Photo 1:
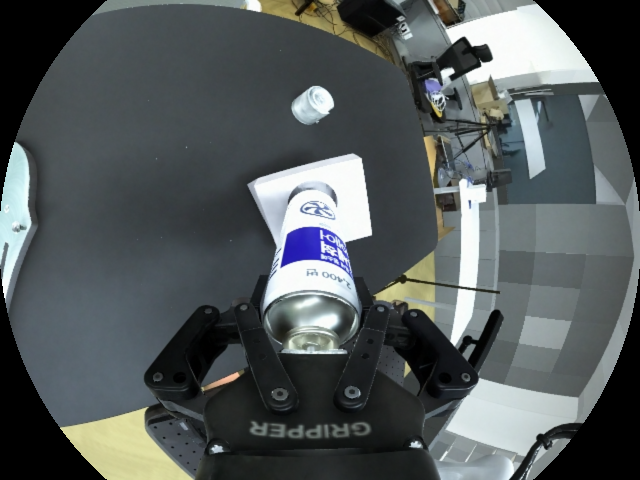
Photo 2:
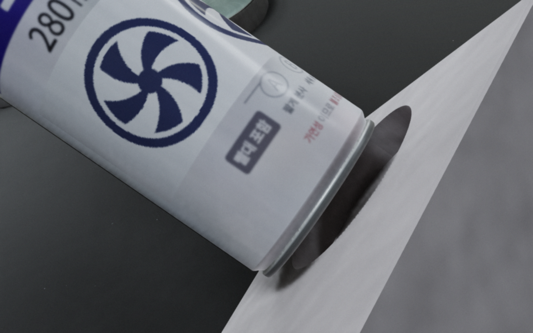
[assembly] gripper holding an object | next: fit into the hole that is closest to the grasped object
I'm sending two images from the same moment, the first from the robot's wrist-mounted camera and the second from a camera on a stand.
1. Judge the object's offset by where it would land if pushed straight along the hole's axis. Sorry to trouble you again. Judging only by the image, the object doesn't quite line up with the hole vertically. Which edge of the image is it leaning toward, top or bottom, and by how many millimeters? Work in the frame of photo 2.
Bottom, 9 mm

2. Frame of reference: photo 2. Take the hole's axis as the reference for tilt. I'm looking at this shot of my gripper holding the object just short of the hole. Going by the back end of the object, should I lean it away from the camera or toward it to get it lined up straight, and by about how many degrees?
Toward the camera, 6°
